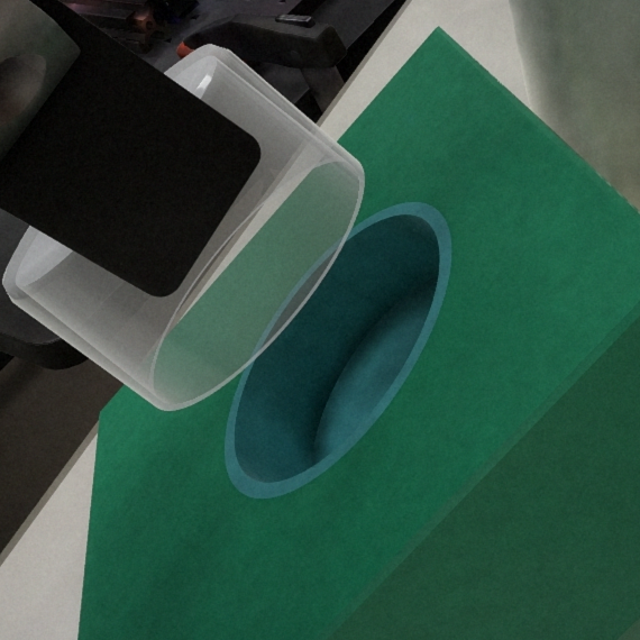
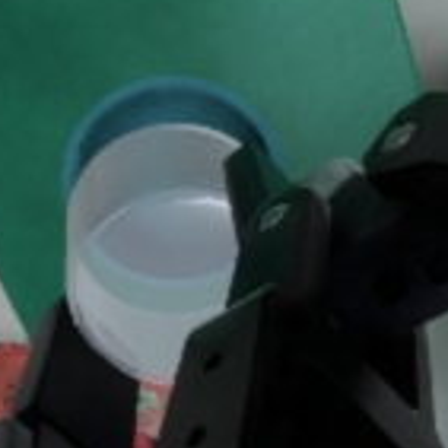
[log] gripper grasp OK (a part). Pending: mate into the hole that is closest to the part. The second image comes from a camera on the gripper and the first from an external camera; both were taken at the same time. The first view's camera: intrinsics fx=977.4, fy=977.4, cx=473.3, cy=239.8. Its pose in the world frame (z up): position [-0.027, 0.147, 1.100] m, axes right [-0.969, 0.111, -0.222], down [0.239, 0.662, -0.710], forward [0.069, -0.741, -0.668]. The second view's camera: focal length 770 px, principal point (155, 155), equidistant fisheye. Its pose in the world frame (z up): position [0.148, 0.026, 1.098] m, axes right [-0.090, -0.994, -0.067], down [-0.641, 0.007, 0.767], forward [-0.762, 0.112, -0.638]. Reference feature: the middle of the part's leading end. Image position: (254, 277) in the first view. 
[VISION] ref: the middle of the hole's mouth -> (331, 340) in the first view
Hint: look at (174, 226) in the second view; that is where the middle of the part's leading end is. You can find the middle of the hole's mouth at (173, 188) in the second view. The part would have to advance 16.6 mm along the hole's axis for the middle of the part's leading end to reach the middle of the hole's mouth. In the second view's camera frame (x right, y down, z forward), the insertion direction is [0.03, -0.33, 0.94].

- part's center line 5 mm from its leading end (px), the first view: (228, 256)
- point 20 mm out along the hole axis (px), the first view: (227, 273)
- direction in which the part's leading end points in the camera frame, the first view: [0.66, 0.61, 0.45]
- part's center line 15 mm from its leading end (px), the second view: (179, 262)
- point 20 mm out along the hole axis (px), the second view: (173, 224)
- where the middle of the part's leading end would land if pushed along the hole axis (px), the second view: (175, 196)
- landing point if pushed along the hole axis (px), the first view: (340, 333)
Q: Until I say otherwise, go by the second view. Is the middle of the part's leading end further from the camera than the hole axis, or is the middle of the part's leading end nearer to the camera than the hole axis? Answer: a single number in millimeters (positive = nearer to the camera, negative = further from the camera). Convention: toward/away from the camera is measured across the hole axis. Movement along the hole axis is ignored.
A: -2.0
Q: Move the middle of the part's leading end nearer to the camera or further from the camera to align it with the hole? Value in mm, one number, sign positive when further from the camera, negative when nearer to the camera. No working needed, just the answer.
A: -2.0
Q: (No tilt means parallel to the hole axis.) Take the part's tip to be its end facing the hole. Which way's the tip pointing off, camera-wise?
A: Toward the camera.
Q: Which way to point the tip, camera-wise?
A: Away from the camera.
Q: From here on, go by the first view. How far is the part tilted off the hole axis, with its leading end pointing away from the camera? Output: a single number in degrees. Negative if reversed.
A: -1
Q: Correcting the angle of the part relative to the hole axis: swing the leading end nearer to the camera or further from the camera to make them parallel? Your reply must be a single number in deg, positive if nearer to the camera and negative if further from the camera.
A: -1
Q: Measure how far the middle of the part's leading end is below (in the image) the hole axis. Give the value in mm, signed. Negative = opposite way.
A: -1.7
